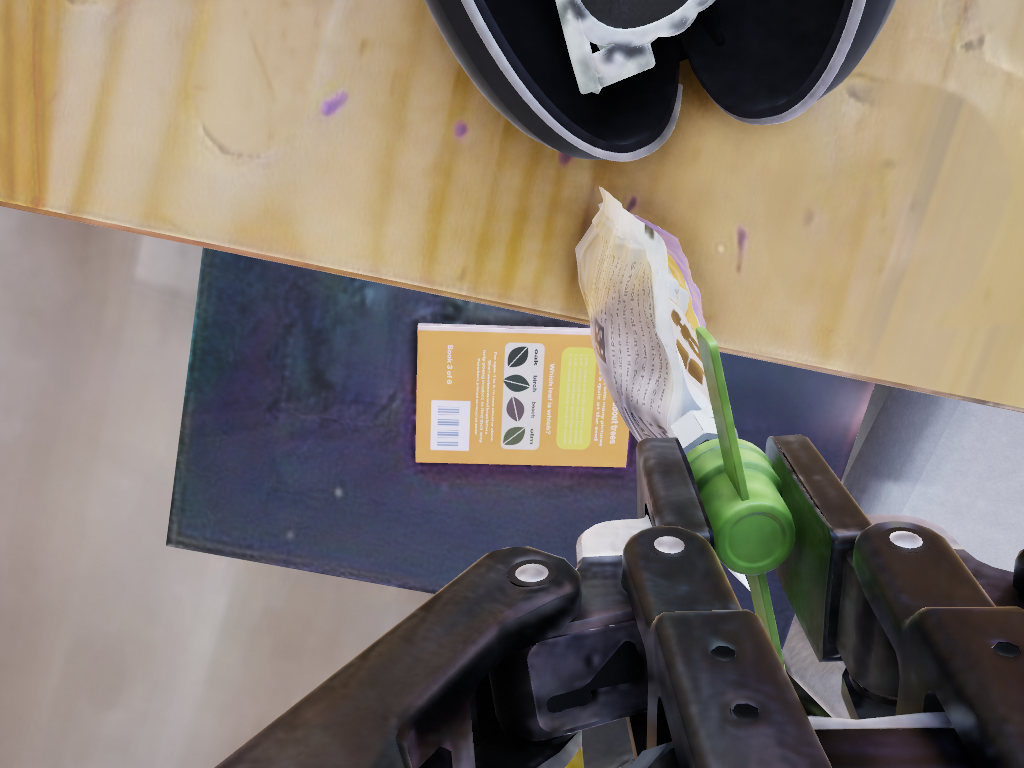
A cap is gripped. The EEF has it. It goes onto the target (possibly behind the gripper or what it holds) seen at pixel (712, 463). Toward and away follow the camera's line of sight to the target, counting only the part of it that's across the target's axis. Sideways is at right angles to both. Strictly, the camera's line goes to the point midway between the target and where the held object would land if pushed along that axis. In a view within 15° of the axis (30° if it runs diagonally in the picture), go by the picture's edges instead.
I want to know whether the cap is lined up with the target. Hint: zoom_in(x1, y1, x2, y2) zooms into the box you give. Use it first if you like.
zoom_in(640, 390, 840, 590)
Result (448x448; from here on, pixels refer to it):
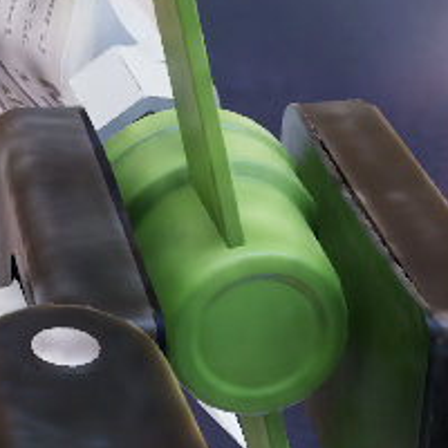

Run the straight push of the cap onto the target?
Not yet. Swing the cap's rear end 3° to the near side, pivoting on its leading end. Then guide it straight on.

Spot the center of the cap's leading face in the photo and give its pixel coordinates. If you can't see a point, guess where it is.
(183, 212)

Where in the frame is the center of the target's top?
(162, 165)

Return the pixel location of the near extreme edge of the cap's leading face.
(130, 120)

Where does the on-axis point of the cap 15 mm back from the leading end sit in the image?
(241, 303)

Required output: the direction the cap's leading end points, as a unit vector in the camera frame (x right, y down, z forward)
[-0.07, -0.33, 0.94]

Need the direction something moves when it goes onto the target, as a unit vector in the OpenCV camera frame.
[-0.02, -0.30, 0.95]

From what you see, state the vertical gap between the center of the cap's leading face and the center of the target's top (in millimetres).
8.1

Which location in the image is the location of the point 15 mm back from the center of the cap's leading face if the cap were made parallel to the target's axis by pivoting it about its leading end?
(232, 297)

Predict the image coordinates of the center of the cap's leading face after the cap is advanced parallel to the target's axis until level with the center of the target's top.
(159, 171)
